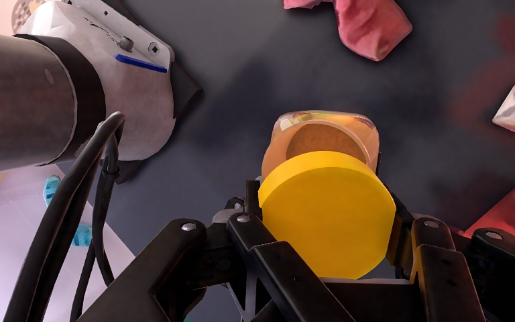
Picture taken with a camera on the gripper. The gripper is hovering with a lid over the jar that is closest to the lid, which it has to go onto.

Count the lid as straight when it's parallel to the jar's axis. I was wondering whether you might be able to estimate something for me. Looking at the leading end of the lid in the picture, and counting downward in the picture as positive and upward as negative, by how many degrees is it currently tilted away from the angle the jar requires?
-13.9°
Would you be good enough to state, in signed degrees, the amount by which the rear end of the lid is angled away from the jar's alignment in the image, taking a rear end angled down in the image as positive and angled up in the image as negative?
+13.9°
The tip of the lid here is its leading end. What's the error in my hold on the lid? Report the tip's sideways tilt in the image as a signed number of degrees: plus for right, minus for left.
-16.8°
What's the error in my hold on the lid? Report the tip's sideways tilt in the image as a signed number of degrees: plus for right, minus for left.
-16.8°
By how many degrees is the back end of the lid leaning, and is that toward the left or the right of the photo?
16.8°, toward the right.
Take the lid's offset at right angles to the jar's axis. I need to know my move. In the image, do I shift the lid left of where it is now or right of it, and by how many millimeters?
Left of it, 4 mm
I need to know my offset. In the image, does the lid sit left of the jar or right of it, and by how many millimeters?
Right of it, 4 mm
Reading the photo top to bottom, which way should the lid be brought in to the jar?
Toward the top
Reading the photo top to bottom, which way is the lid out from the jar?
Toward the bottom
